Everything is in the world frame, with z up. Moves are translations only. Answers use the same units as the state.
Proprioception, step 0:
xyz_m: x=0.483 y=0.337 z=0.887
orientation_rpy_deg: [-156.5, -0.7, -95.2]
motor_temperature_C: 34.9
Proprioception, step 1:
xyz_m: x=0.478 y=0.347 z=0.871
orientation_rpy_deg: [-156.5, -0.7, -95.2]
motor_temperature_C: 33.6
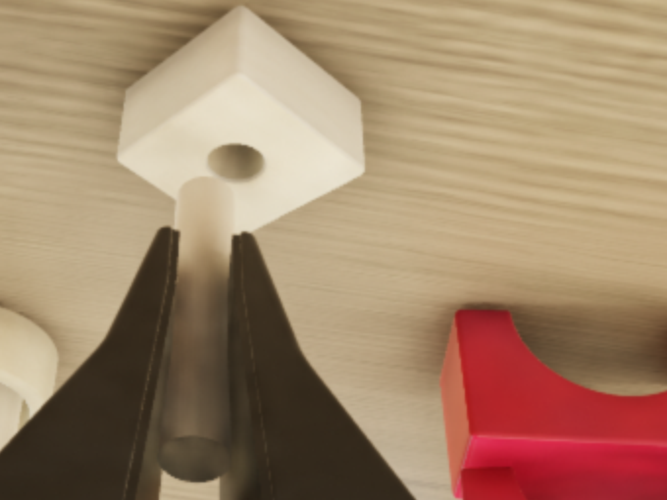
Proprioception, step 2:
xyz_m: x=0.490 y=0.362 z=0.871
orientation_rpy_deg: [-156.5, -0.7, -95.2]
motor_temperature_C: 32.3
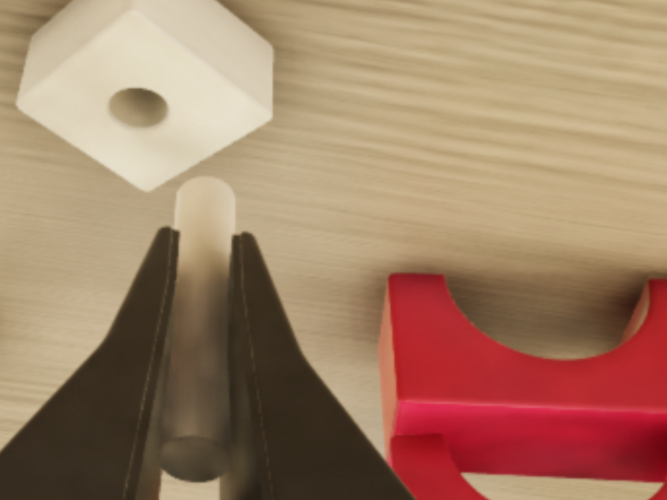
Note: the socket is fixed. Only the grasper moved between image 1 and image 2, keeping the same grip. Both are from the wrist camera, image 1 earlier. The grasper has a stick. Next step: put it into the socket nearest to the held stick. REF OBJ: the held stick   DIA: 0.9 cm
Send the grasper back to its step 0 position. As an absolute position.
x=0.483 y=0.337 z=0.887

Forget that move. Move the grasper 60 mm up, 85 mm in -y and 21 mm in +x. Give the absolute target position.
x=0.511 y=0.277 z=0.931
